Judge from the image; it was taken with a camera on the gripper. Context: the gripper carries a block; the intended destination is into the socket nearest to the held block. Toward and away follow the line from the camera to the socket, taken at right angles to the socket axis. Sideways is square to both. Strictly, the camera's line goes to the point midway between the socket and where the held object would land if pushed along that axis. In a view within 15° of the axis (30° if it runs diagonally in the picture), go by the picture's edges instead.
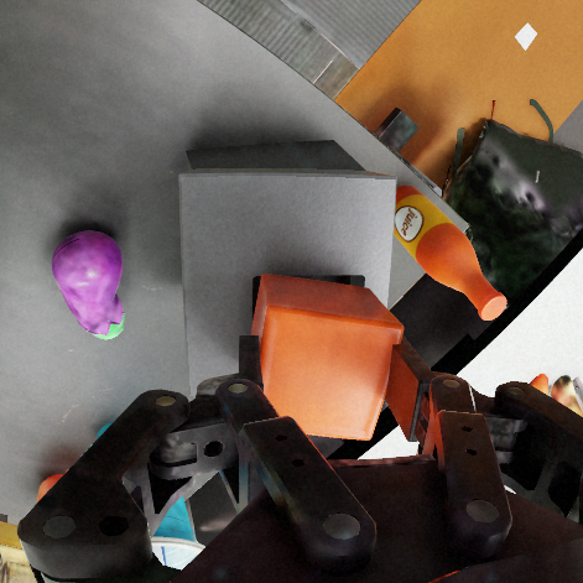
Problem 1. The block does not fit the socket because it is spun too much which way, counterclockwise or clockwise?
clockwise
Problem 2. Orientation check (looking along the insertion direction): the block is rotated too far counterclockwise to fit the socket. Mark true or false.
False
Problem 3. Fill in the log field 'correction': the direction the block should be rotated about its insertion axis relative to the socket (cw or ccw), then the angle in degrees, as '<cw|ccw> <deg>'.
ccw 8.7
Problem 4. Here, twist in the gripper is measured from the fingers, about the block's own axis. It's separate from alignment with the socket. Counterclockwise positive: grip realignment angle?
+8.6°
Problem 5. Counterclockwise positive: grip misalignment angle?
-8.6°
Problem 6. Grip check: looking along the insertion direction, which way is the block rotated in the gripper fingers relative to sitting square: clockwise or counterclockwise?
Clockwise
